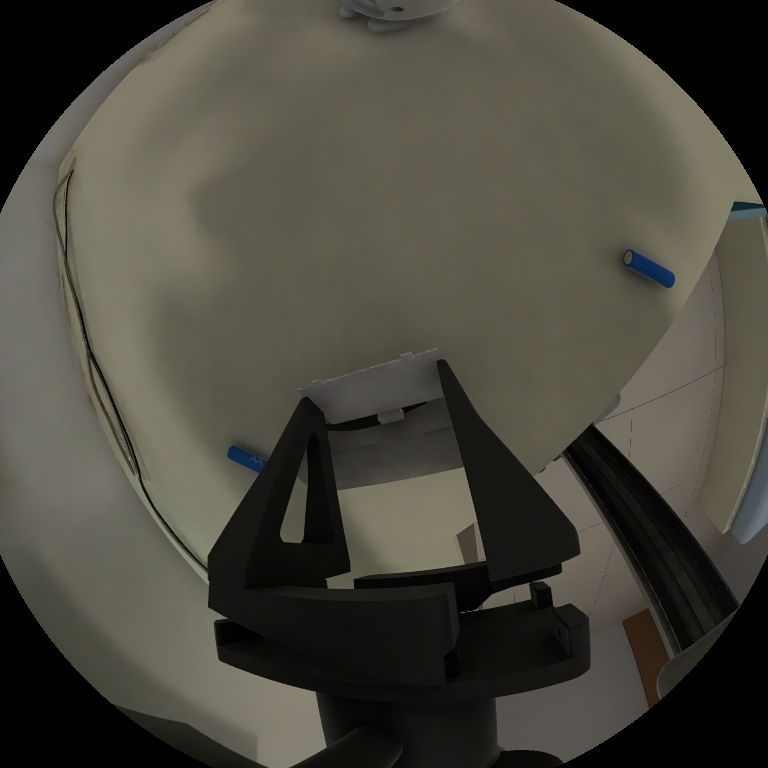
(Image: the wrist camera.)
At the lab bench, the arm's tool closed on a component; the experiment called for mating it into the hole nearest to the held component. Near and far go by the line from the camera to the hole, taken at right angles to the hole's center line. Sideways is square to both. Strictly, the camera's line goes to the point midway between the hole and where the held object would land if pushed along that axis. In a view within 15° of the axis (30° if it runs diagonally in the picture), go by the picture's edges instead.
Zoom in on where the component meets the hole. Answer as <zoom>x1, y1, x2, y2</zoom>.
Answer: <zoom>250, 230, 590, 570</zoom>
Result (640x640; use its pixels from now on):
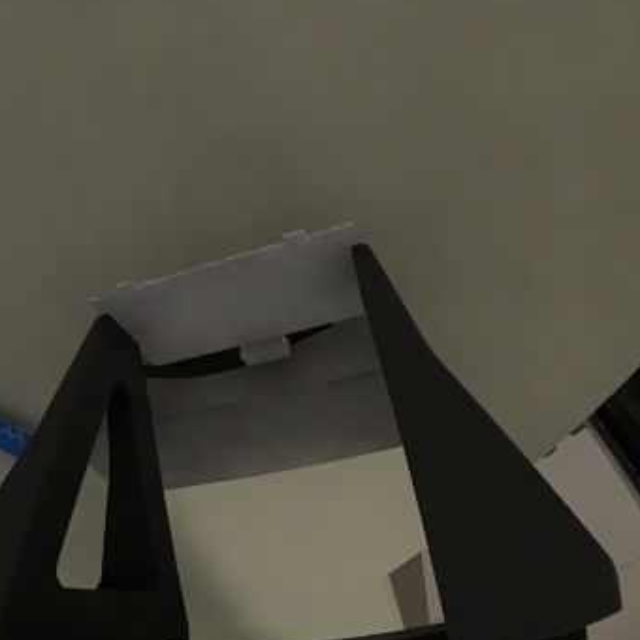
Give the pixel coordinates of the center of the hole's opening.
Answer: (218, 357)
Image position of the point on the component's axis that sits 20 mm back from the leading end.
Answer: (239, 310)
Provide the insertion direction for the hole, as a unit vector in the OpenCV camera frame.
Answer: [0.35, 0.70, 0.63]
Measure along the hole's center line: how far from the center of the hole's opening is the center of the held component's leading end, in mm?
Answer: 4.4 mm
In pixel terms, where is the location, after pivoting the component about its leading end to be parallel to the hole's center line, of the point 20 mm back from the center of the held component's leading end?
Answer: (239, 297)
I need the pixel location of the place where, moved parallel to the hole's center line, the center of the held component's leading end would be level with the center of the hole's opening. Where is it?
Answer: (274, 363)
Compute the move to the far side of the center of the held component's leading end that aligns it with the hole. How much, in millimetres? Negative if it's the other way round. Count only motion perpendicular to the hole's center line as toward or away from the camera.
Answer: 12.3
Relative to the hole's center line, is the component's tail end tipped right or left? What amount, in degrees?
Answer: 5° left
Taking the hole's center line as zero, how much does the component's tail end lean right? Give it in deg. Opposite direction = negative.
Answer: -5
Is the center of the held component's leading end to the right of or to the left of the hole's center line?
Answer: Right
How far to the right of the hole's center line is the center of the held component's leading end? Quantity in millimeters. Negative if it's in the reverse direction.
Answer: 12.0
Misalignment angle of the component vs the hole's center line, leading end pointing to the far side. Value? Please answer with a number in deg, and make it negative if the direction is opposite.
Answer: 10
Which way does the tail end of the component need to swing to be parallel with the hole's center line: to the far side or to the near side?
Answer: Far side
